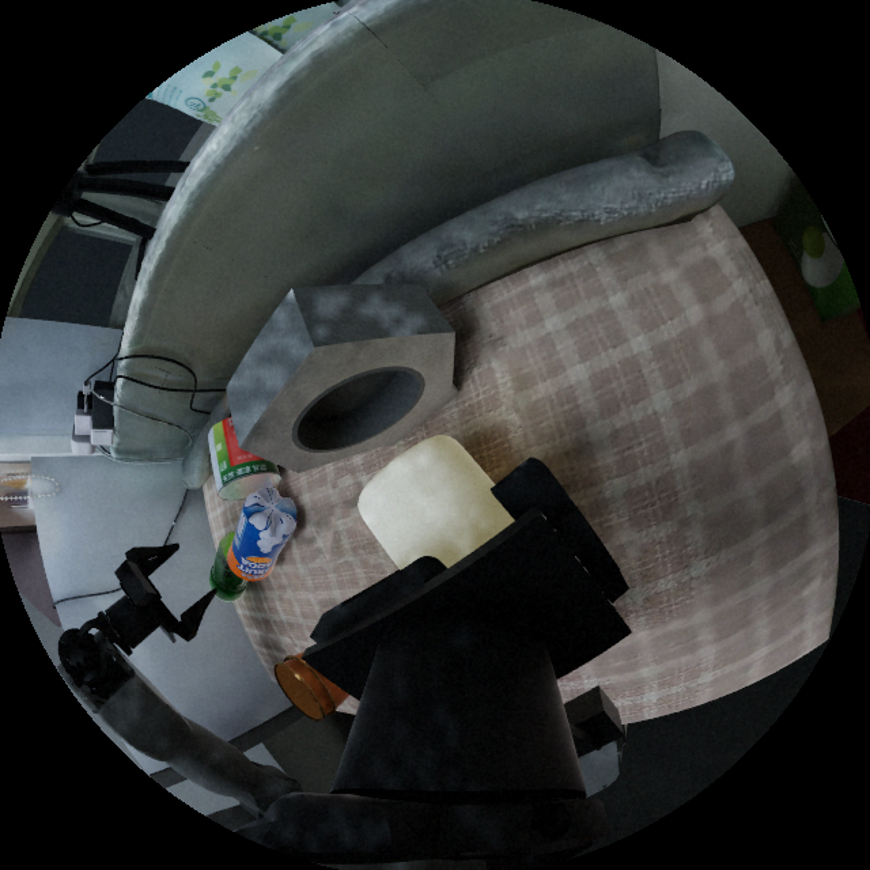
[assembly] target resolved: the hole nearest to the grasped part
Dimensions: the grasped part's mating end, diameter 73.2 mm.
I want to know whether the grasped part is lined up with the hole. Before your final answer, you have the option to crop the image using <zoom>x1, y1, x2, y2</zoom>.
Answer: <zoom>220, 300, 510, 590</zoom>
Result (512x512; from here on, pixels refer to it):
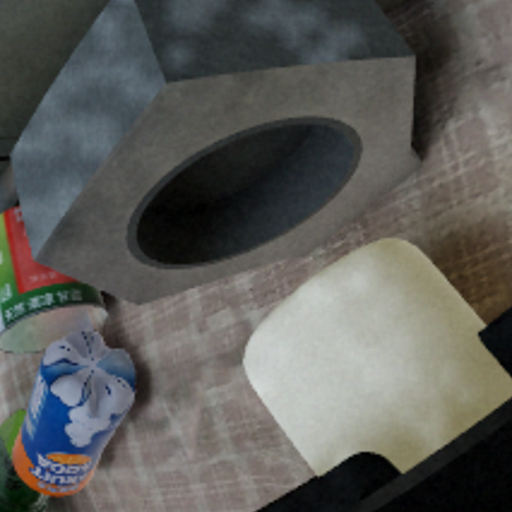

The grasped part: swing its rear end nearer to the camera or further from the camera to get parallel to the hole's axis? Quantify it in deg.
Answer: Further, 1 degree

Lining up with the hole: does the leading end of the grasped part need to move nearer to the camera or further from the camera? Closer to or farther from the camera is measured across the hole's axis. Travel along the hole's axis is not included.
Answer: Nearer

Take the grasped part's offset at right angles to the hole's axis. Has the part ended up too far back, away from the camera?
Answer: Yes

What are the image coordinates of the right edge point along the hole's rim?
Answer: (353, 151)

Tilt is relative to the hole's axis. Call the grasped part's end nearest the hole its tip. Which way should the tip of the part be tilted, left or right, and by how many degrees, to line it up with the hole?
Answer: Right, 10 degrees

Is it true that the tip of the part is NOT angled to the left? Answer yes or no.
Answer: no

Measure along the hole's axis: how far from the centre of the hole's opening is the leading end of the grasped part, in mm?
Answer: 37 mm

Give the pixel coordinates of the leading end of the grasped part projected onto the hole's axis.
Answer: (296, 299)

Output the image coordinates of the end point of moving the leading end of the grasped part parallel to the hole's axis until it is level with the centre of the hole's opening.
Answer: (276, 210)

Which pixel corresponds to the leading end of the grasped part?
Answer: (322, 299)

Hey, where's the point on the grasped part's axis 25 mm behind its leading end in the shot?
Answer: (367, 357)

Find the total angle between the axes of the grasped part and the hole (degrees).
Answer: 10 degrees
